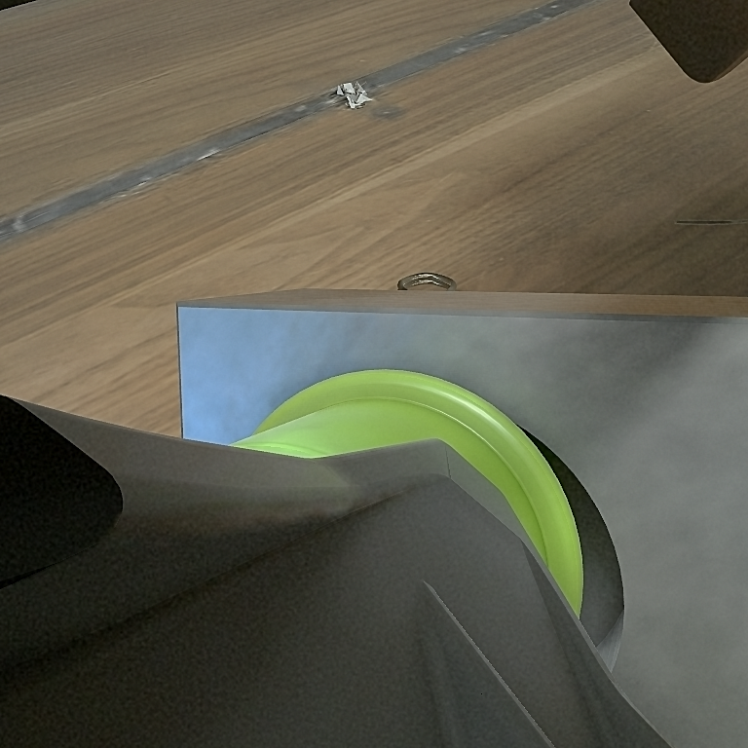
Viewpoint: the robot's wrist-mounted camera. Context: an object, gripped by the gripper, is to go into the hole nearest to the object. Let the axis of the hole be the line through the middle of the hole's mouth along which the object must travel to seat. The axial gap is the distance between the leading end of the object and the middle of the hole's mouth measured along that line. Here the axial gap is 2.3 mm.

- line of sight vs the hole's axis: 30°
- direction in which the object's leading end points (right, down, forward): [0.37, -0.06, 0.93]
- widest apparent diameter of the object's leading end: 386 px
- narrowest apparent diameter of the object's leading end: 342 px
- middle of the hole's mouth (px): (422, 583)
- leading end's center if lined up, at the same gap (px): (416, 590)
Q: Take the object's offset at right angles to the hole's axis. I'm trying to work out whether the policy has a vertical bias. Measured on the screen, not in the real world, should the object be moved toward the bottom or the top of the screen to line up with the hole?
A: Bottom
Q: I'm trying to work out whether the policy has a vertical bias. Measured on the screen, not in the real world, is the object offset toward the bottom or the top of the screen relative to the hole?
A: Top
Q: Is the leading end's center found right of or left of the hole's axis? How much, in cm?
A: left, 0.38 cm
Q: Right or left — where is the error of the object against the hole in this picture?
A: Left
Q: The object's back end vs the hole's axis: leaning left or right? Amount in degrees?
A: 0°
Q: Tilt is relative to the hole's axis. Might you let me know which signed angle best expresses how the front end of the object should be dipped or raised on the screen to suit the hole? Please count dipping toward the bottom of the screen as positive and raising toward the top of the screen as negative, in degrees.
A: -5°
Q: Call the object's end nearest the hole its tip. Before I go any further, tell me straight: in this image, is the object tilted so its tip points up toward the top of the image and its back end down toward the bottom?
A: No
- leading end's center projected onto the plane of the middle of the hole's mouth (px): (396, 551)
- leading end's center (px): (390, 557)
